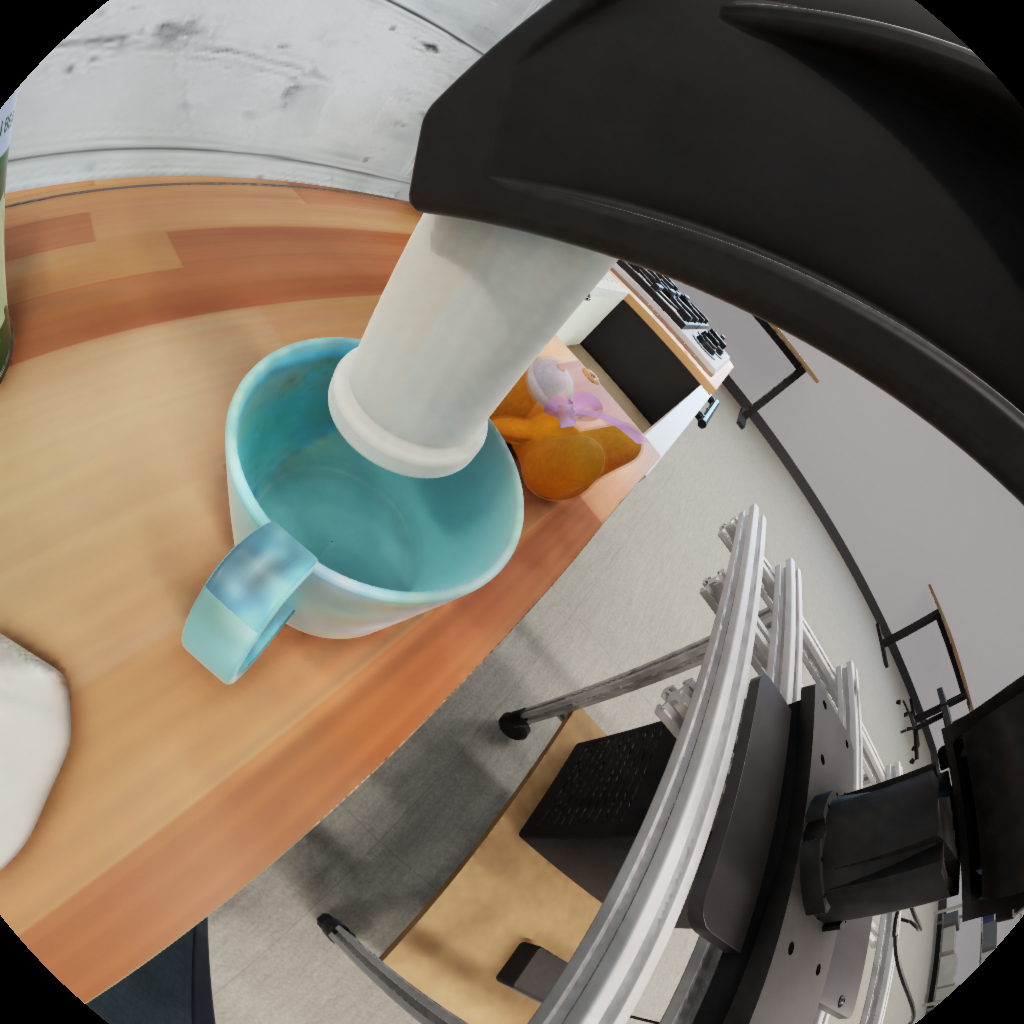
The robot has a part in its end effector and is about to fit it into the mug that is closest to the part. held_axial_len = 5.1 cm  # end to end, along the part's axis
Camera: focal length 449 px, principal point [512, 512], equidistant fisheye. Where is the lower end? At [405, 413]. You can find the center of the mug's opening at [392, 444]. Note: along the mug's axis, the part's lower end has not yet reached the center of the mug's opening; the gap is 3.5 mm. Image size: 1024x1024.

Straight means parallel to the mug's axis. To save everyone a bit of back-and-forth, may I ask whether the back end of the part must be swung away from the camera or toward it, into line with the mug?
Away
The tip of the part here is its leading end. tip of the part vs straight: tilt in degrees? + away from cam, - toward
+3°
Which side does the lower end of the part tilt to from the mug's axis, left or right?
Right
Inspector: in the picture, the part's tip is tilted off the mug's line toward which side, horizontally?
Right
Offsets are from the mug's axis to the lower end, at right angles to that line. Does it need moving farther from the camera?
No.
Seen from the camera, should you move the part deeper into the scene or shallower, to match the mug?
Shallower
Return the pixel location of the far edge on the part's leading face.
[432, 374]
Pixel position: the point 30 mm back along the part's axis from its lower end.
[488, 278]
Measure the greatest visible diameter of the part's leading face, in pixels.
161 px
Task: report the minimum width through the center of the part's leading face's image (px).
109 px
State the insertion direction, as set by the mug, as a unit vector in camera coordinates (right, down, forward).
[-0.58, 0.51, 0.63]
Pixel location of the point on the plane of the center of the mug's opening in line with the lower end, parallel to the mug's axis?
[397, 425]
